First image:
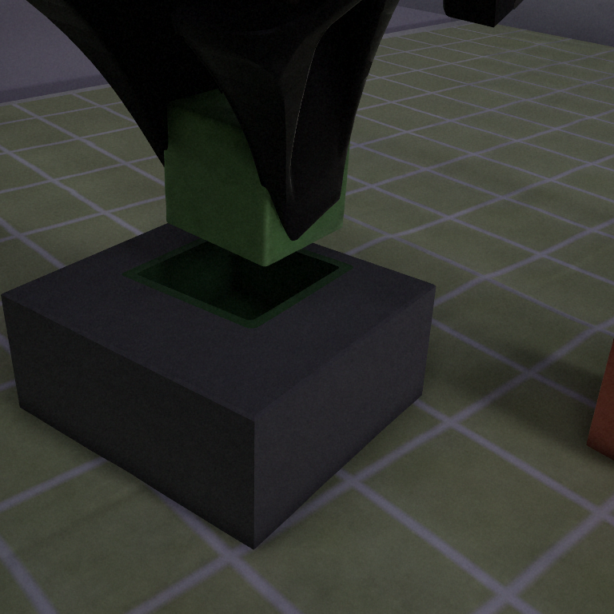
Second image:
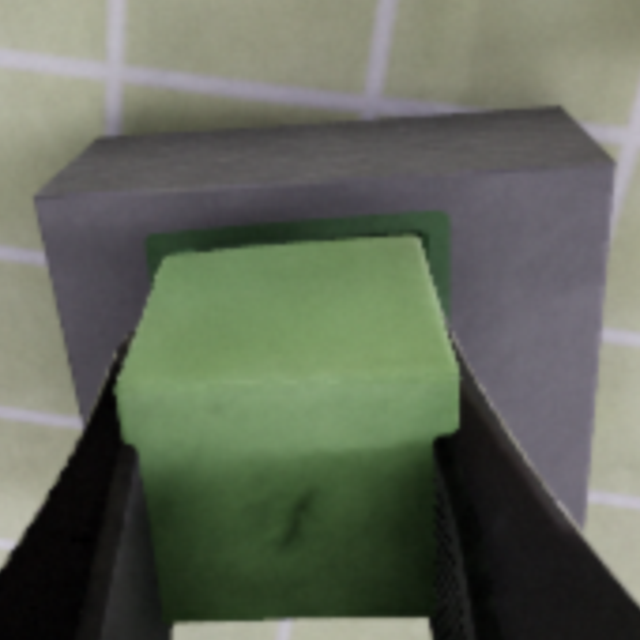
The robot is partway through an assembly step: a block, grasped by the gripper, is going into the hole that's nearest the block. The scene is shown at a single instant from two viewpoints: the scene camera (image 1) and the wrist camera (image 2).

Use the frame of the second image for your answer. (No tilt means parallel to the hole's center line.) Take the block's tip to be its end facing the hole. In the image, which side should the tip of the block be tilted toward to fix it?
Right

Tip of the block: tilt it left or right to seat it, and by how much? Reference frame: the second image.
Right by 4°

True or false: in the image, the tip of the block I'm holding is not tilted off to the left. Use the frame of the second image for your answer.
False

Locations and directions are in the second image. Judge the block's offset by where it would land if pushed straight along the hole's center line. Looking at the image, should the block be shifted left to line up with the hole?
No

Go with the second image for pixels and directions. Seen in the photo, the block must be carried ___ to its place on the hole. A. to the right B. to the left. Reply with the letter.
A

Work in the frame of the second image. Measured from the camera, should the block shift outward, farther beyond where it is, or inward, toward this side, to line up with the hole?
Outward
